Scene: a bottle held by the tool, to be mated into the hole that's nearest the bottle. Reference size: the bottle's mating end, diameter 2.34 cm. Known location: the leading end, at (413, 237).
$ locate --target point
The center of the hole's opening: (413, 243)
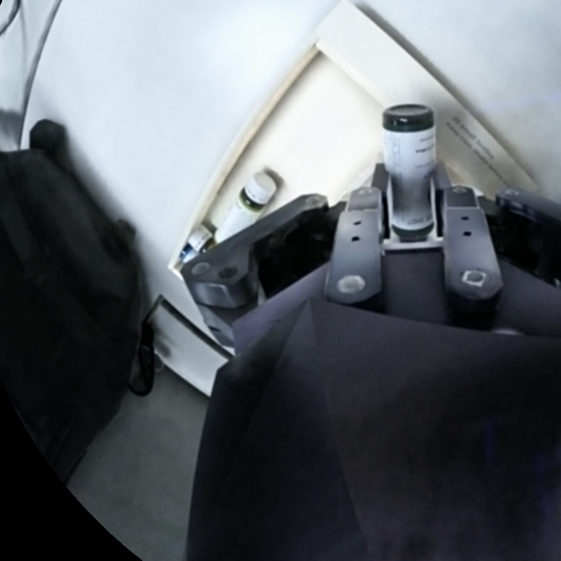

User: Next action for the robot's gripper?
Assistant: Tilt the bottle's back end 7.0° further from the camera, pivoting on its leading end. Shift the bottle 1.5 mm nearer to the camera. Then slide it straight in.
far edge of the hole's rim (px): (412, 232)
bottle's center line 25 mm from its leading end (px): (411, 197)
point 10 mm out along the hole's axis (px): (412, 227)
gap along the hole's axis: 2.8 mm
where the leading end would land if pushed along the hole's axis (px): (413, 241)
